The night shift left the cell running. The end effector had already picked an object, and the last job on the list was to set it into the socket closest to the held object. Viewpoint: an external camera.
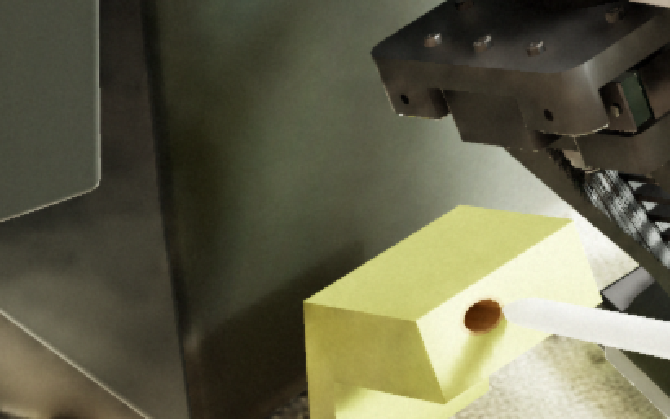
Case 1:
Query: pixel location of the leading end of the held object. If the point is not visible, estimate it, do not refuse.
[509, 308]

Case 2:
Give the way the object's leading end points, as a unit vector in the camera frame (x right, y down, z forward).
[-0.58, -0.08, 0.81]

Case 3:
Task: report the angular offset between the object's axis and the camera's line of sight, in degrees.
39

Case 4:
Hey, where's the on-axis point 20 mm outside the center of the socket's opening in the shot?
[536, 324]

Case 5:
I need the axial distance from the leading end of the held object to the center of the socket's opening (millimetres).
2.6

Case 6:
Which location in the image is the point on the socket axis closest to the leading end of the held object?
[489, 316]

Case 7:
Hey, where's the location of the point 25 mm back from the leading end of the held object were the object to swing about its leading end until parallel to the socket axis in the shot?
[578, 319]

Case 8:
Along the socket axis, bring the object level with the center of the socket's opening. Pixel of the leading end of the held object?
[502, 307]

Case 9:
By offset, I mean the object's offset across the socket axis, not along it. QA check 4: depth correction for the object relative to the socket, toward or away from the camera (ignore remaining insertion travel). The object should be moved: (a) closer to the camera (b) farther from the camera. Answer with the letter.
a

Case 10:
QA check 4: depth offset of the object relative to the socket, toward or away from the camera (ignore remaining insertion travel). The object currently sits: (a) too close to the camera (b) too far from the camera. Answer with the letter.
b

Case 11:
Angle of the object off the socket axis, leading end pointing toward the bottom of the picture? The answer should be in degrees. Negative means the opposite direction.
-1

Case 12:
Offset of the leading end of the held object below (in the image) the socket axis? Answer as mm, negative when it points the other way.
-2.6

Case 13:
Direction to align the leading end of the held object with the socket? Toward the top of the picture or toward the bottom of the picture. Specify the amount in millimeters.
2.6 mm down

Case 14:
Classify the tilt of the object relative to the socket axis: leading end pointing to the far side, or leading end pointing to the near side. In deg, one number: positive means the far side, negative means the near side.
-1
